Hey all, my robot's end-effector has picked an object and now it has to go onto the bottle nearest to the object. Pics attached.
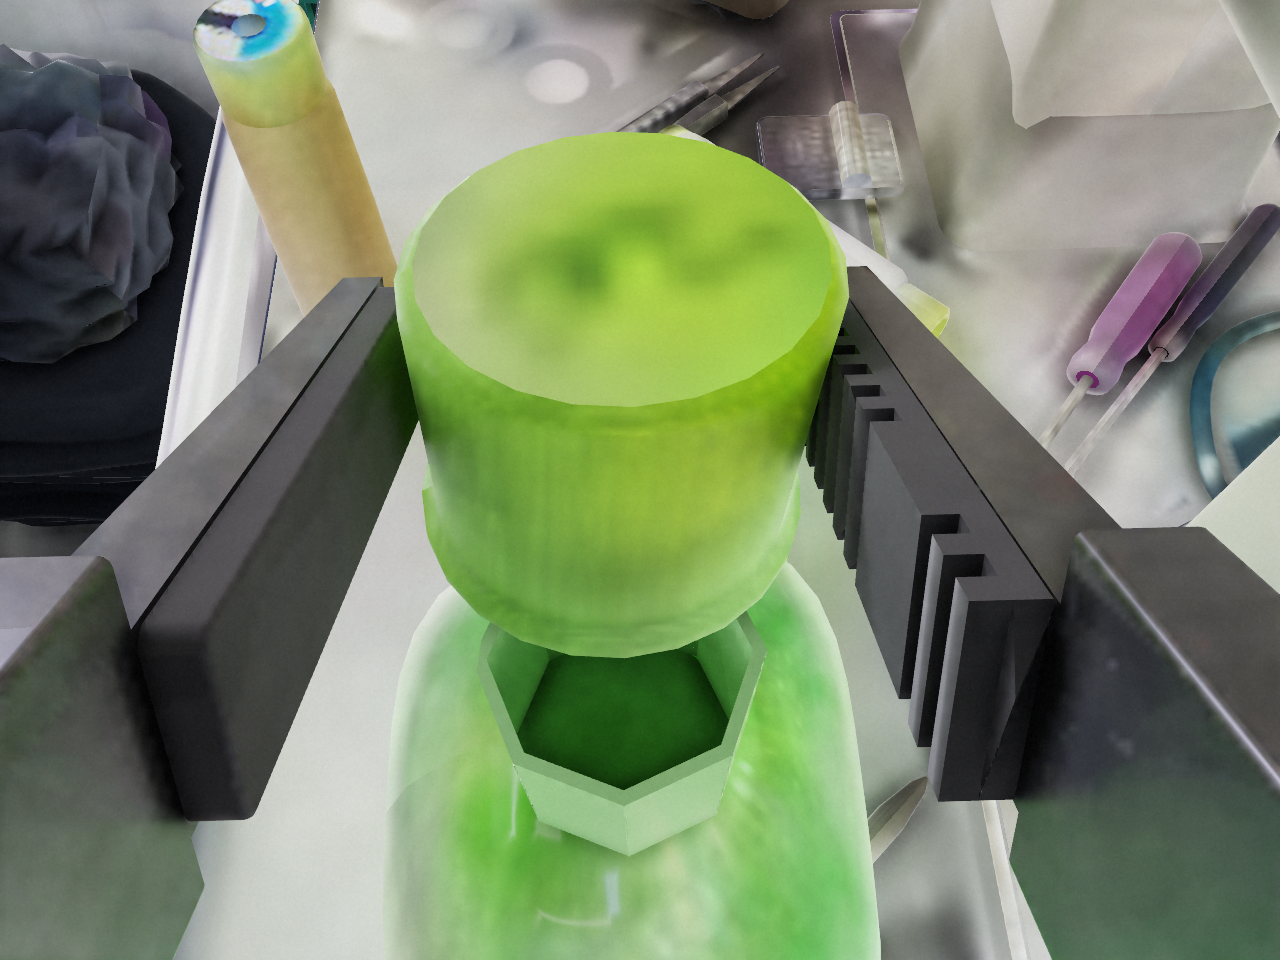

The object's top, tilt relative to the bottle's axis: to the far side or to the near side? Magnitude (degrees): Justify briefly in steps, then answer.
If it were straight, the object would be seen about 28° from end-on
It's seen about 36° from end-on
Its top leans 36 - 28 = 8° to the far side, so its bottom points to the near side
Answer: far side, 8°

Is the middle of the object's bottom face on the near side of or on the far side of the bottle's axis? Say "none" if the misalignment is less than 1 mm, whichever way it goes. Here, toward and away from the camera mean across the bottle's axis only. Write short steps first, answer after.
Bottom at (611, 497), bottle at (620, 653)
Gap along the axis ≈ 12.2 mm
Pushed straight on, it lands at (614, 548)
Its miss has a component of 104.7 px to the far side
Scale that way ≈ 8.65 px/mm
Offset = 104.7 / 8.65 = 12.1 mm
Answer: far side
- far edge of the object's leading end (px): (605, 361)
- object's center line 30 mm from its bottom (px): (600, 268)
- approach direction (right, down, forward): [0.00, 0.48, 0.88]
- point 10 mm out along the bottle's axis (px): (618, 618)
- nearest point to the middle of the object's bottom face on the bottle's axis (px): (618, 610)
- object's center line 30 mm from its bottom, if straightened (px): (602, 309)
